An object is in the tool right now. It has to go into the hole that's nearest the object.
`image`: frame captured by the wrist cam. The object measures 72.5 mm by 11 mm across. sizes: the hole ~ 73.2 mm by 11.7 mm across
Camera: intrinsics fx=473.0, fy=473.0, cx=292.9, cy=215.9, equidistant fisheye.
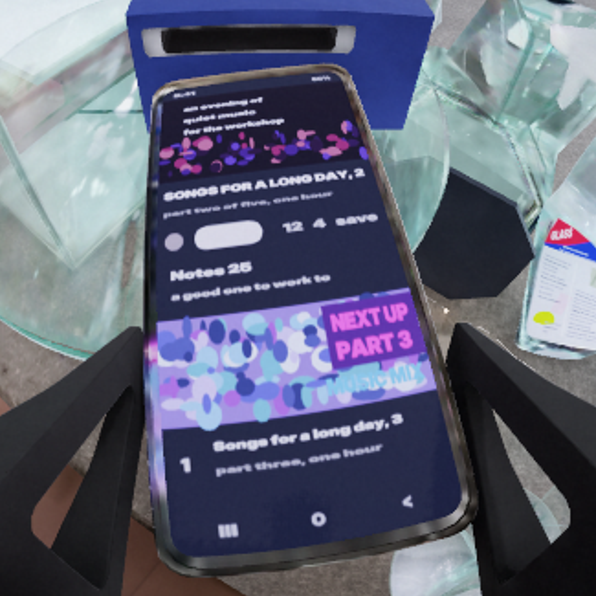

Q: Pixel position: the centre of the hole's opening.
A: [249, 38]
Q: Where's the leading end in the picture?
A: [250, 81]
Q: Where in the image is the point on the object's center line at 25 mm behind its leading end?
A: [257, 126]
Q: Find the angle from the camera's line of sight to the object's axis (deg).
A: 39
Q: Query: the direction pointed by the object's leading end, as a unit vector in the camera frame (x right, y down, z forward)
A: [-0.15, -0.81, 0.56]
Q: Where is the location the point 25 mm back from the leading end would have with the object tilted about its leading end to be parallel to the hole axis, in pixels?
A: [252, 124]
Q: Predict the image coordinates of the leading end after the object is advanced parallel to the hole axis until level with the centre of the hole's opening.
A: [249, 43]
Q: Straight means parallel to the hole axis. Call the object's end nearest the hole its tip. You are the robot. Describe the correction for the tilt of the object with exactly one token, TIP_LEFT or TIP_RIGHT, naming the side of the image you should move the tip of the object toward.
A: TIP_RIGHT
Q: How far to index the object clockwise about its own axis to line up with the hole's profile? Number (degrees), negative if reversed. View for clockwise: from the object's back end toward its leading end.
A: 4
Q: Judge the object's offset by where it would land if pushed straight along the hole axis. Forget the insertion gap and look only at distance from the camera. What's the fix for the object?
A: Move it toward the camera.
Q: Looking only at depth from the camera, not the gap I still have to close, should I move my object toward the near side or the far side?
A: Toward the near side.
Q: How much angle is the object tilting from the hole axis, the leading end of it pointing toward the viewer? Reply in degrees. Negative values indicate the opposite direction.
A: 2
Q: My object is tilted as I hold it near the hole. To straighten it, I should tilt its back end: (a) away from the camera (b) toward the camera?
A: b
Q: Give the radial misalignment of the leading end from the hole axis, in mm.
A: 3
